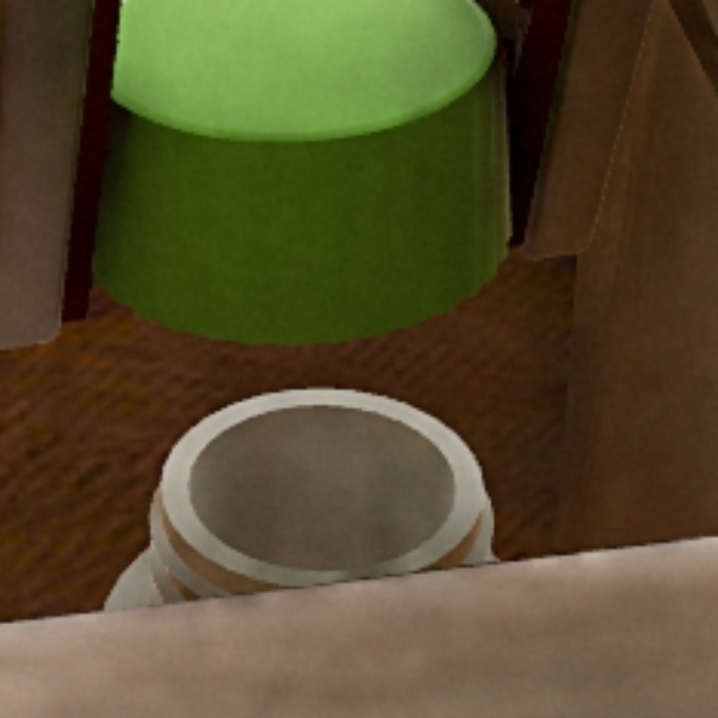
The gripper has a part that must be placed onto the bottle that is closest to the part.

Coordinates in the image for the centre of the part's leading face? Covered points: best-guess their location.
x=296, y=239
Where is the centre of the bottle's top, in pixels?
x=322, y=486
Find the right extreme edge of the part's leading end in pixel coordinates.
x=511, y=235
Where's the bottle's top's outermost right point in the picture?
x=485, y=489
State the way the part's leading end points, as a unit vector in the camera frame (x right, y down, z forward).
[0.05, 0.84, 0.54]
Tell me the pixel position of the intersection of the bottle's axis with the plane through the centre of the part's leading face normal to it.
x=327, y=207
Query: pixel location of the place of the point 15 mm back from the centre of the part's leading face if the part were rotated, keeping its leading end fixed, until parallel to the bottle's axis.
x=299, y=71
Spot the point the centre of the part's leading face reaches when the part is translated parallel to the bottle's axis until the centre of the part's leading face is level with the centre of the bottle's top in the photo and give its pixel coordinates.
x=292, y=519
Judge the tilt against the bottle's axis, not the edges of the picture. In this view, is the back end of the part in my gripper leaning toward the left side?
Yes
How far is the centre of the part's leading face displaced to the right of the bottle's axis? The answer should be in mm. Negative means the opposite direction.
-2.2
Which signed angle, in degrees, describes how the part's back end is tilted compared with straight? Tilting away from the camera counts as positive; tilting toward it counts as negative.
+7°
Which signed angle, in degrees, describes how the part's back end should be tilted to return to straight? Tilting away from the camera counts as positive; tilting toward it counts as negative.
-7°
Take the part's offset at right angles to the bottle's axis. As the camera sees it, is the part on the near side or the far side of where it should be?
the near side
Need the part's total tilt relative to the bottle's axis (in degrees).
8°
